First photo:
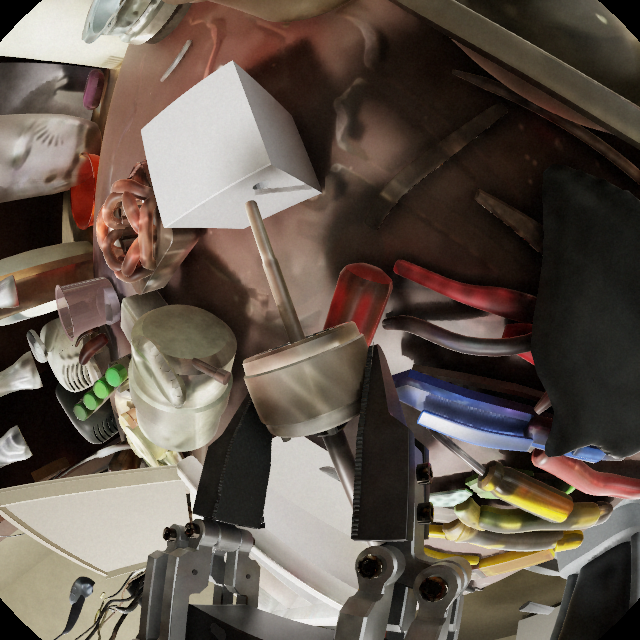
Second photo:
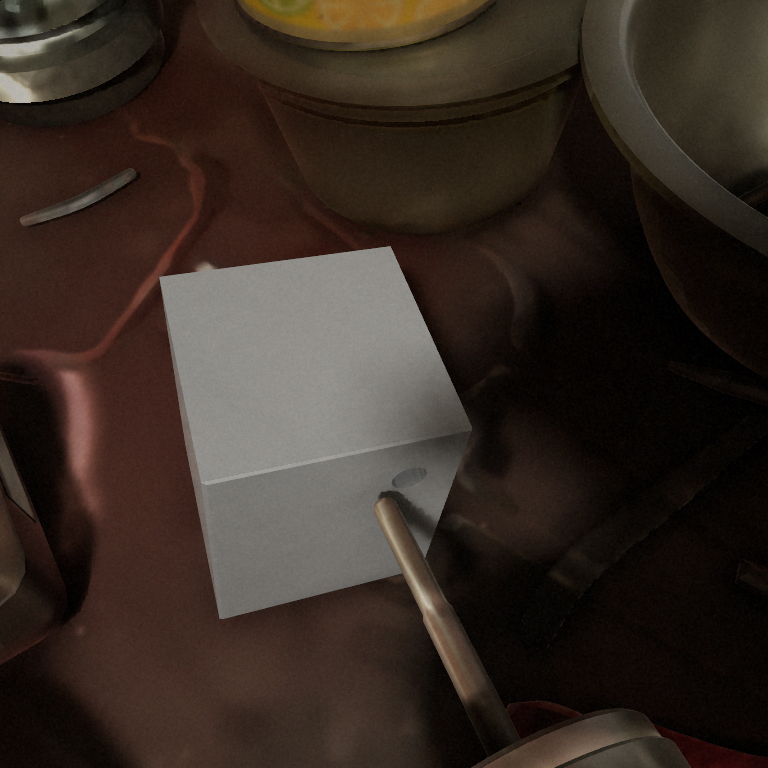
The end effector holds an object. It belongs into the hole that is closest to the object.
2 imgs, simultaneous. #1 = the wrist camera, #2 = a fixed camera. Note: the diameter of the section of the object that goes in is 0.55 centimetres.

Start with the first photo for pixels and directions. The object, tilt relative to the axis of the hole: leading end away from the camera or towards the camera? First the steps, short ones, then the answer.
If it were straight, the object would be seen about 73° from end-on
It's seen about 63° from end-on
Its tail end leans 73 - 63 = 10° towards the camera, so its leading end points away from the camera
=> Away
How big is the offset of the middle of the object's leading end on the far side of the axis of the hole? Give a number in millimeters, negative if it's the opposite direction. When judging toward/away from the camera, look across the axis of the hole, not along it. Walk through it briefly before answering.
The first photo: leading end at [250, 202], hole at [261, 185]
The second photo: leading end at [383, 503], hole at [409, 477]
Let g be the gap along the axis, d the offset away from the first photo's camera, and s the offset to the right in the first photo
s ≈ -6.3 mm
In the first photo it looks 4.8 mm out along the axis: 0.94 g + 0.33 d + 0.01 s = 4.8
In the second photo it looks -6.4 mm across the axis (right is positive): -0.66 d + 0.75 s = -6.4
Solving: g = 4.3 mm, d = 2.5 mm
=> 2.5
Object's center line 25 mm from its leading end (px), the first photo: [270, 262]
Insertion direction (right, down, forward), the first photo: [-0.34, -0.93, -0.16]
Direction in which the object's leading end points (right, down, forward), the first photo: [-0.34, -0.94, 0.02]
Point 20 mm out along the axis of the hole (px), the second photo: [444, 570]
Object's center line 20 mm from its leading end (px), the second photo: [426, 590]
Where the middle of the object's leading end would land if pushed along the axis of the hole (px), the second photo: [376, 484]
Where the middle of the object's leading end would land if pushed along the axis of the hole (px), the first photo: [246, 192]
